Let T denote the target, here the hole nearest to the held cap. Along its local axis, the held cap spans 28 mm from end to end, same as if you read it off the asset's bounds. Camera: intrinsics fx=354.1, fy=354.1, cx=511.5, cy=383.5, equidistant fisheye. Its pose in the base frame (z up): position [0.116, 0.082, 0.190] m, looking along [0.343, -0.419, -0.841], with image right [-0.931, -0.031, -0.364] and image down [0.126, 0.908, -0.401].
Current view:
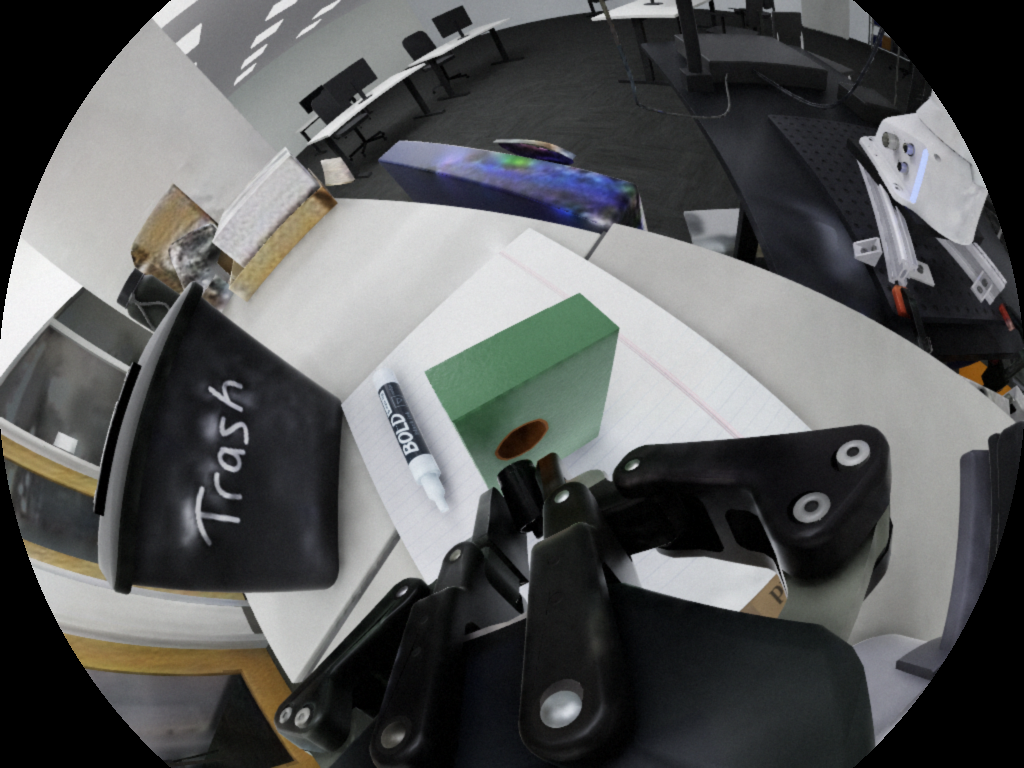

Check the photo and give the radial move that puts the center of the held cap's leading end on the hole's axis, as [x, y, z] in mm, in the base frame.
[-7.2, -5.0, -2.2]

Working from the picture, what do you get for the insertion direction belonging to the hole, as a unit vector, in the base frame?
[0.57, -0.82, 0.00]
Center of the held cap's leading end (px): (514, 470)
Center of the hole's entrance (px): (522, 440)
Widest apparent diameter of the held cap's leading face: 39 px
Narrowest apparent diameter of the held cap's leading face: 14 px
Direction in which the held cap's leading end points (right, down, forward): [-0.42, -0.71, 0.56]
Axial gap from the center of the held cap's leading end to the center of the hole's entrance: 8.7 mm
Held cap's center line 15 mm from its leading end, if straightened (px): (535, 501)
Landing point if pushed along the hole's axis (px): (503, 452)
